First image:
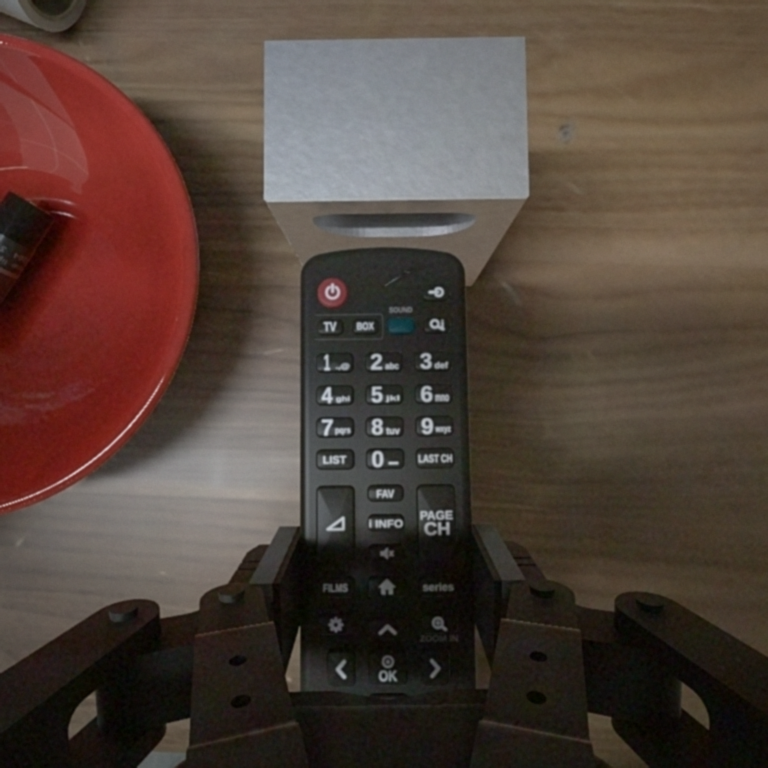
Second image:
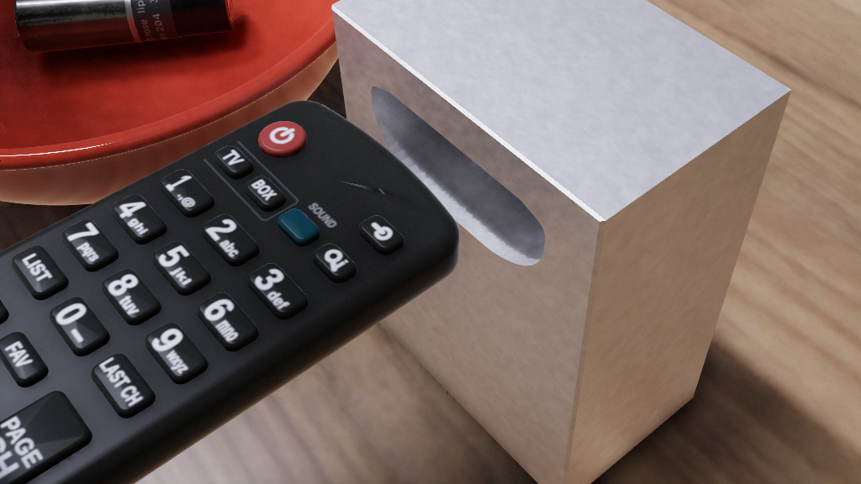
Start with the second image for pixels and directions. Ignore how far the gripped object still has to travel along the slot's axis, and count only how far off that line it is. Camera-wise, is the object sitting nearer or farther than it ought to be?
nearer

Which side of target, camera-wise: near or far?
Near.

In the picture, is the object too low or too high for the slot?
It's too high in the picture.

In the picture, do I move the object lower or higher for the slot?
Move it lower in the picture.
